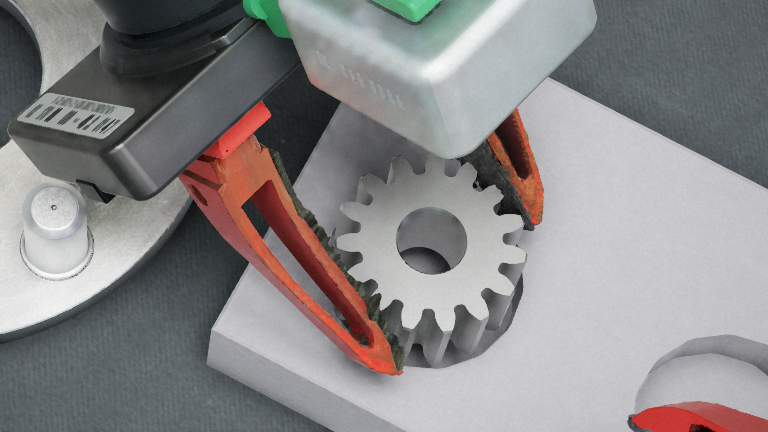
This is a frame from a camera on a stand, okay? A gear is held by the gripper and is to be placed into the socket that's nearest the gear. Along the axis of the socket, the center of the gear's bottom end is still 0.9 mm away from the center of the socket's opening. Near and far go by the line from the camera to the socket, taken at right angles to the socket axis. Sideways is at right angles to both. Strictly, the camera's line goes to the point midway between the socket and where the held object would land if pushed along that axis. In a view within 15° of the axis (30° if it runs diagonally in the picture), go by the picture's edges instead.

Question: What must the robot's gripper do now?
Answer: Shift the gear 2.1 mm away from the camera. Then guide it straight in.

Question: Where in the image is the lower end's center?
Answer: (419, 278)

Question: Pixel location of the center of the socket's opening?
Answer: (424, 272)

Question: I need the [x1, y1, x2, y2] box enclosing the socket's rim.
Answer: [325, 180, 523, 368]

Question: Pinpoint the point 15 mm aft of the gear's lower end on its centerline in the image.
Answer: (426, 256)

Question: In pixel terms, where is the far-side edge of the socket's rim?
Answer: (459, 186)

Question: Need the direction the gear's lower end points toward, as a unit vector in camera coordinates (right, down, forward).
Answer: [-0.09, 0.35, 0.93]

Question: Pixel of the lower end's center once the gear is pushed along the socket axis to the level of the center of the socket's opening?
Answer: (419, 279)

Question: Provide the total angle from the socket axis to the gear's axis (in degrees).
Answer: 2°
